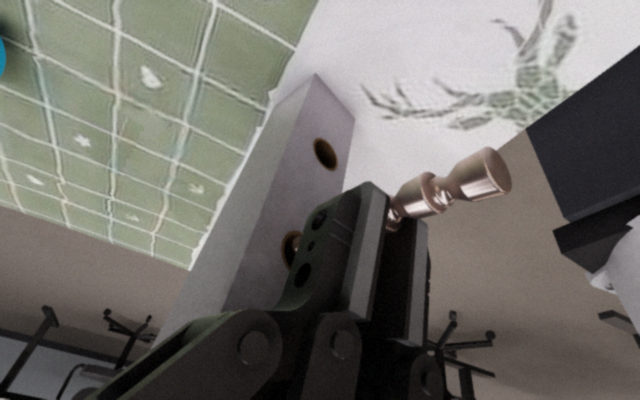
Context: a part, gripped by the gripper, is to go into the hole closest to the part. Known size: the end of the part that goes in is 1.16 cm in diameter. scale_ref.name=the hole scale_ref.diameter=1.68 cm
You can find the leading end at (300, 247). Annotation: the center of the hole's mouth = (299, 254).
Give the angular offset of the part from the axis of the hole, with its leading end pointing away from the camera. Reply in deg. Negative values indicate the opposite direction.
12

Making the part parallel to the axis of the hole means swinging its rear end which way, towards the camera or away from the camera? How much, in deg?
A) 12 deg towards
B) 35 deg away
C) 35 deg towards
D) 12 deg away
D
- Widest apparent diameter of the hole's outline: 42 px
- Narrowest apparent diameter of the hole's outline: 28 px
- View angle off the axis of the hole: 48 deg
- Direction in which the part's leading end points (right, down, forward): [-0.60, 0.33, 0.73]
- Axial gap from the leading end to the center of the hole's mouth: 1.8 mm
